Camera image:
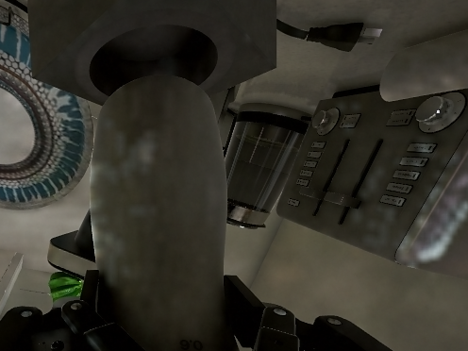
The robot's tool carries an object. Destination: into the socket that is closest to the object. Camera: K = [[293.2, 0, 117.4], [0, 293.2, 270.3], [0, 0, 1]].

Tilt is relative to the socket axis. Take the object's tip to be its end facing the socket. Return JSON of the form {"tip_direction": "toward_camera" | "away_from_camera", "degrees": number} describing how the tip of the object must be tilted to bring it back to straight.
{"tip_direction": "toward_camera", "degrees": 24}
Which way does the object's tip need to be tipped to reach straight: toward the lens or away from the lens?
Toward the lens, by 24°.
